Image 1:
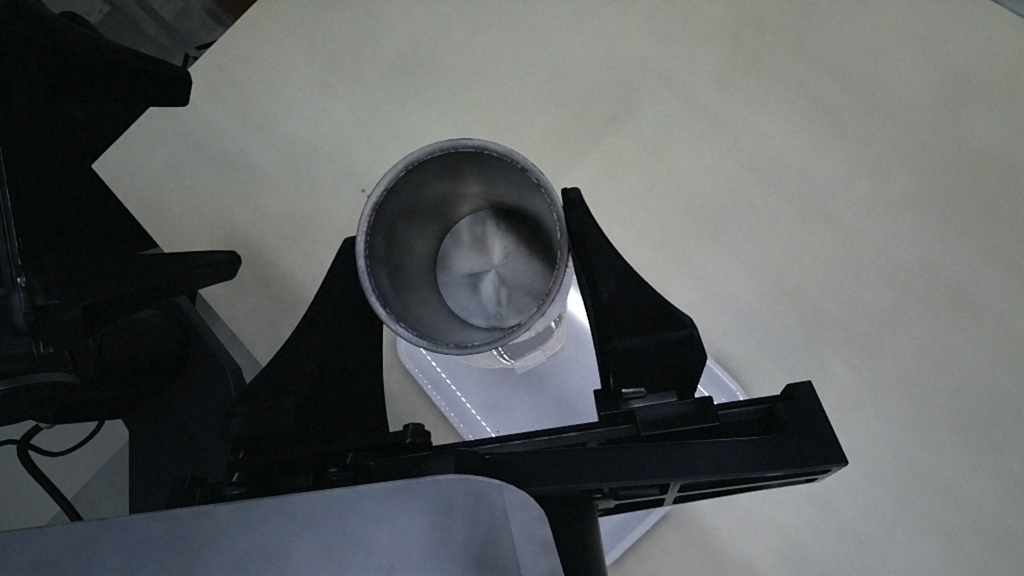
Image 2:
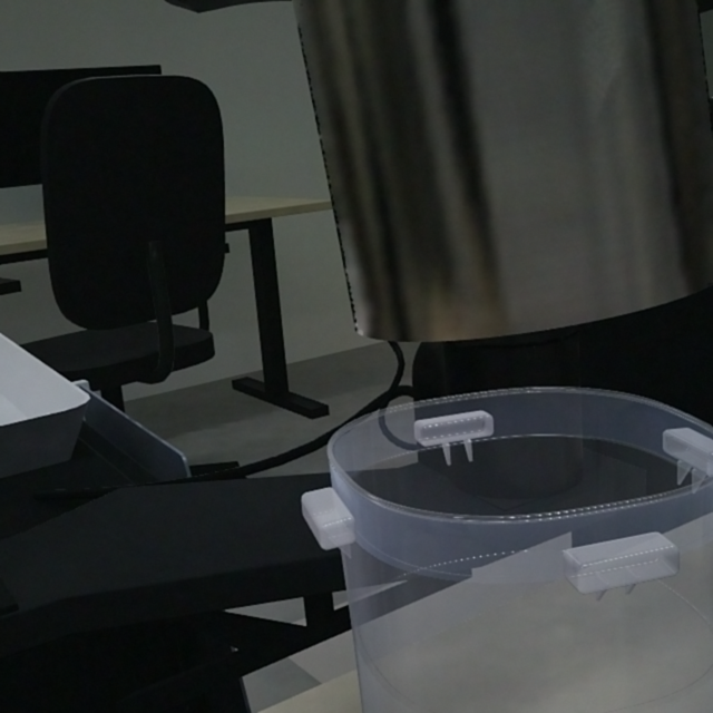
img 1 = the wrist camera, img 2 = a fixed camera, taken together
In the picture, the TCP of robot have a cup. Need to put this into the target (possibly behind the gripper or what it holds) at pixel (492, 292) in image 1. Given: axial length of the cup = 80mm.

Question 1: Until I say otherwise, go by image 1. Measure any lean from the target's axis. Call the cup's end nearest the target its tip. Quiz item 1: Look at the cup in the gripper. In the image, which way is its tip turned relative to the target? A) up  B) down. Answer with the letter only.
A
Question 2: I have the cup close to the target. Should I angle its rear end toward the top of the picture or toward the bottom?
Top
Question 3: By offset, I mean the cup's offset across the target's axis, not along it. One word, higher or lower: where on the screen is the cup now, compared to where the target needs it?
higher
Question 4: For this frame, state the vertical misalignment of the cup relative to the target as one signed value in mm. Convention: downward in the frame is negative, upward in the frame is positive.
+4.3 mm
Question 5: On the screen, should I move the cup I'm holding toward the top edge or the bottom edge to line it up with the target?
bottom
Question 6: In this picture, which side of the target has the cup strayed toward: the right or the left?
It has strayed toward the right.
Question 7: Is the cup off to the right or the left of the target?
It's off to the right.
